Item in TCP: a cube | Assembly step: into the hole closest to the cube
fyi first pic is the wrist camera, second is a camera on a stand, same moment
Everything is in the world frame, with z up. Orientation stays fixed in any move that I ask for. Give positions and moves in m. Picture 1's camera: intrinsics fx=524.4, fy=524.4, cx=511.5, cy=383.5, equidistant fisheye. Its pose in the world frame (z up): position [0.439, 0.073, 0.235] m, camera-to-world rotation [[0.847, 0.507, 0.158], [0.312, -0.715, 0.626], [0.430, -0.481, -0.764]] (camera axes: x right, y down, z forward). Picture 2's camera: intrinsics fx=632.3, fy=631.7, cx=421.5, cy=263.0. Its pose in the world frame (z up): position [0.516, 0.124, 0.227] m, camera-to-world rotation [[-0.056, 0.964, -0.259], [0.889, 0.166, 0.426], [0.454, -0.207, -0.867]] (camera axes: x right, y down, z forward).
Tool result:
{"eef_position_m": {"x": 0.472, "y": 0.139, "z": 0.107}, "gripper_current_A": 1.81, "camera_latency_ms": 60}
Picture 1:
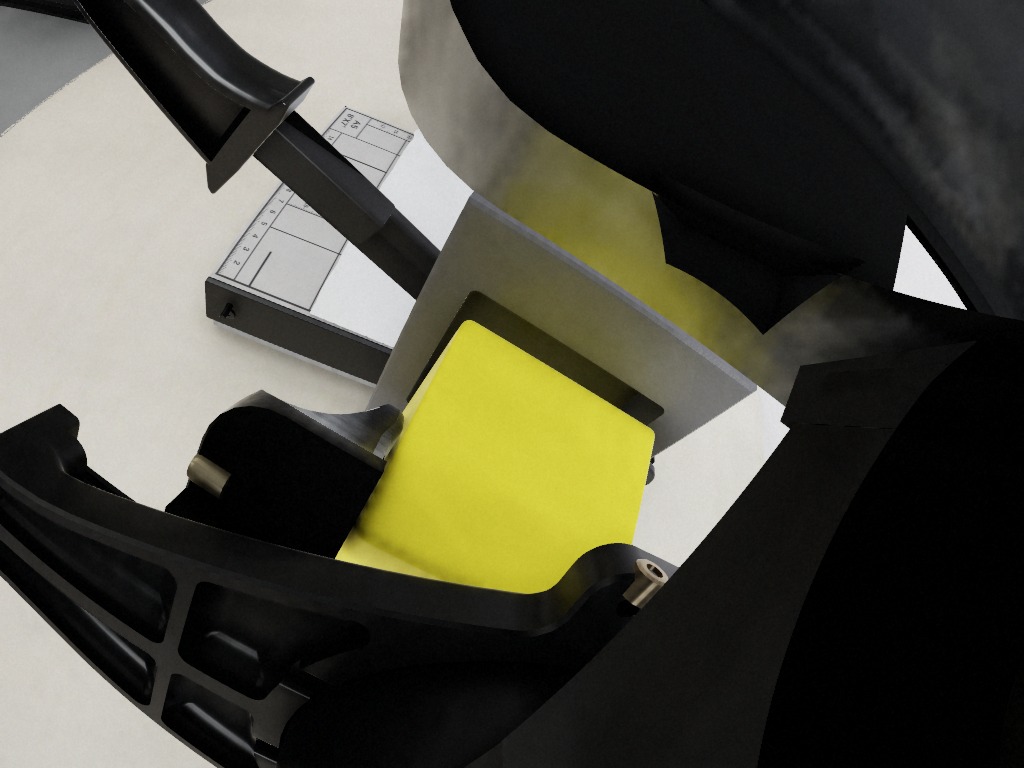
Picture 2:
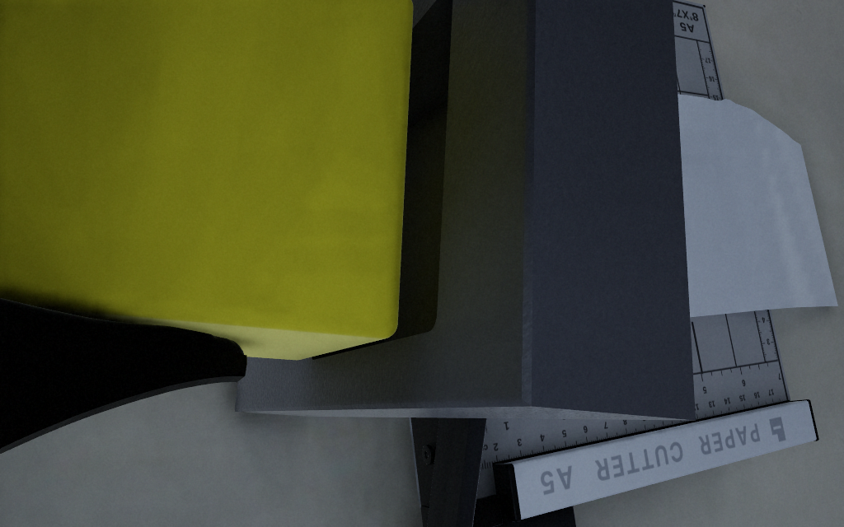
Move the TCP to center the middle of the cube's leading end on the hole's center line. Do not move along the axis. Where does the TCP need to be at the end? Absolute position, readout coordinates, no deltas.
{"x": 0.471, "y": 0.139, "z": 0.110}
